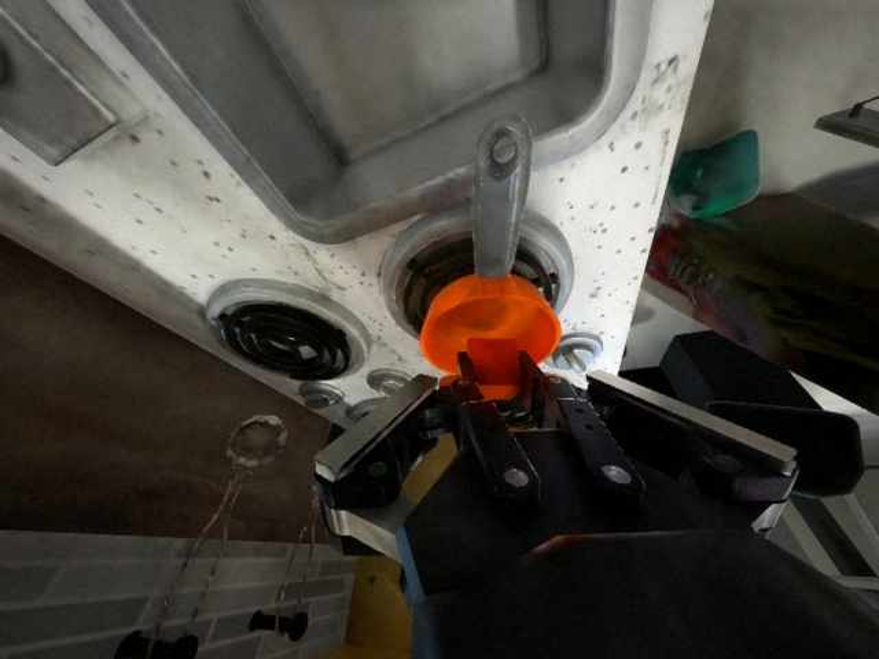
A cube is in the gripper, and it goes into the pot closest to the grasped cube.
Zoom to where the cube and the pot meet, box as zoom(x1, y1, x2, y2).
zoom(400, 200, 620, 420)
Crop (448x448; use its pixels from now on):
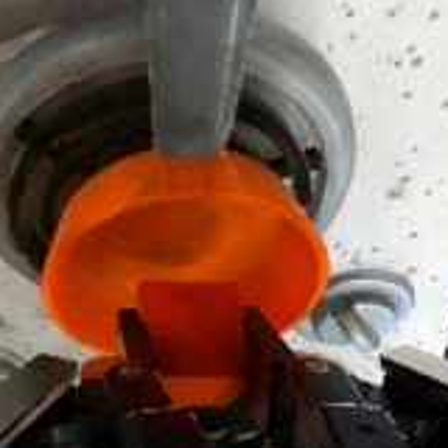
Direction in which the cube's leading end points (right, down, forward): [-0.01, -0.87, 0.50]

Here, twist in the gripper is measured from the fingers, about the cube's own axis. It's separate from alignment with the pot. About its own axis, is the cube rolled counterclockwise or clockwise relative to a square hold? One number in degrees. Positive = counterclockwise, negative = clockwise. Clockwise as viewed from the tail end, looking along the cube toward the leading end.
-3
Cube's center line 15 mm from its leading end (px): [185, 347]
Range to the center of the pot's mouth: 17.9 cm
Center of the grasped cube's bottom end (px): [180, 302]
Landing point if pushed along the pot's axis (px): [179, 294]
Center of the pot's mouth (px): [181, 294]

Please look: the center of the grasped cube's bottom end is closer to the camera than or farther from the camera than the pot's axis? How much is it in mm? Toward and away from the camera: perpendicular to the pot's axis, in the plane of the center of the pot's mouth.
0.2 mm closer

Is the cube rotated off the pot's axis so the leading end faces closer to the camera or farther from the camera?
Closer

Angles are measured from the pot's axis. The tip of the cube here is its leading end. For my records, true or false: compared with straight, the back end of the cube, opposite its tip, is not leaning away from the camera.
False

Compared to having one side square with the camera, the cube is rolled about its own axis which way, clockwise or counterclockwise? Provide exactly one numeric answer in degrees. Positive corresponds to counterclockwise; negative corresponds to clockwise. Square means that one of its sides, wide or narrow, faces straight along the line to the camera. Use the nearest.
-14
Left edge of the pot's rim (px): [52, 307]
